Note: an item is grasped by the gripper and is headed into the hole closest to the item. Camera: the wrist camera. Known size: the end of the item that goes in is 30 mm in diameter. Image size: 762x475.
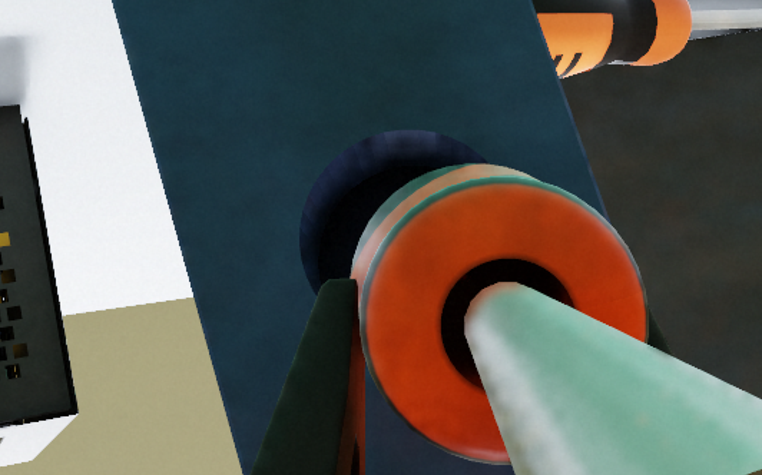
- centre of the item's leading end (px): (463, 276)
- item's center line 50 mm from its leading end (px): (473, 287)
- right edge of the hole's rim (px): (518, 234)
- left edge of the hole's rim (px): (299, 237)
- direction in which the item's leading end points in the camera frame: [0.07, 0.03, 1.00]
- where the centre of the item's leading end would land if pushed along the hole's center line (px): (463, 278)
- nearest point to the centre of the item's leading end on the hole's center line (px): (407, 233)

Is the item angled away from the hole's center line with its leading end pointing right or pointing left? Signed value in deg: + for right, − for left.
-1

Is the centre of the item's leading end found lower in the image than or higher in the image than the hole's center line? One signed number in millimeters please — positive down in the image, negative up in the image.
7.1

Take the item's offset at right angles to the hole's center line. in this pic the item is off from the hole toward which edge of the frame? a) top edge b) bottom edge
b

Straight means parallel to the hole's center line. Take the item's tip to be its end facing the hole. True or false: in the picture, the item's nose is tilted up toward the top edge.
True

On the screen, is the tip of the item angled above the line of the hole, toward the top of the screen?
Yes

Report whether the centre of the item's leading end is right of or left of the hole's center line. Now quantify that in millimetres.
right, 8.9 mm

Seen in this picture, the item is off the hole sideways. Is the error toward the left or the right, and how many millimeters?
Toward the right, 8.9 mm
